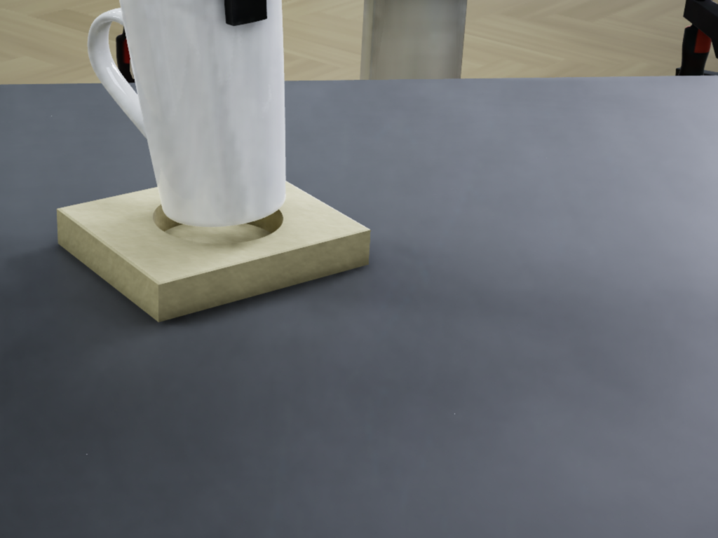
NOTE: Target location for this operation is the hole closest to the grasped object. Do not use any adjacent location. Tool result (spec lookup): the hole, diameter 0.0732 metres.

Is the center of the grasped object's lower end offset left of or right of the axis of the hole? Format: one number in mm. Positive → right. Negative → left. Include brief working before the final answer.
Lower end at [224, 204], hole at [218, 216]
Gap along the axis ≈ 9.6 mm
Pushed straight in, it lands at [224, 220]
Its miss has a component of 6.2 px right
Scale that way ≈ 1.8 px/mm
Offset = 6.2 / 1.8 = 3.4 mm
Answer: 3.4
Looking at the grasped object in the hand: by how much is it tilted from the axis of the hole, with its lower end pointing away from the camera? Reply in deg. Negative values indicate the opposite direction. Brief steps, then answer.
Lower end at [224, 204]
50 mm back along its center line: [215, 118]
If it were straight, that would be at [225, 119]
The difference has a component of 1.0 px away from the camera
At about 0.63 px/mm, that's 1.0 / 0.63 = 1.6 mm
Its top leans asin(1.6 / 50) = 2° that way, so its lower end points toward the camera
Answer: -2
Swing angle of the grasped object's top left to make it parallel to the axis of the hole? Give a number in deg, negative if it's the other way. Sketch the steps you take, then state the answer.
Lower end at [224, 204]
50 mm back along its center line: [215, 118]
If it were straight, that would be at [225, 119]
The difference has a component of 10.6 px left
At about 1.86 px/mm, that's 10.6 / 1.86 = 5.7 mm
Its top leans asin(5.7 / 50) = 7° that way, so its lower end points right
Answer: -7
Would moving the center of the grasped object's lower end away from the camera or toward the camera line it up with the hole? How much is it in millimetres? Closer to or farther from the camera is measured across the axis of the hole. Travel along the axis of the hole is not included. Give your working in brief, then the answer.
Lower end at [224, 204], hole at [218, 216]
Gap along the axis ≈ 9.6 mm
Pushed straight in, it lands at [224, 220]
Its miss has a component of 3.7 px toward the camera
Scale that way ≈ 0.71 px/mm
Offset = 3.7 / 0.71 = 5.2 mm
Answer: Away, 5.2 mm
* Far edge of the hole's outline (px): [218, 191]
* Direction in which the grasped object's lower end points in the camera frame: [0.07, 0.91, 0.40]
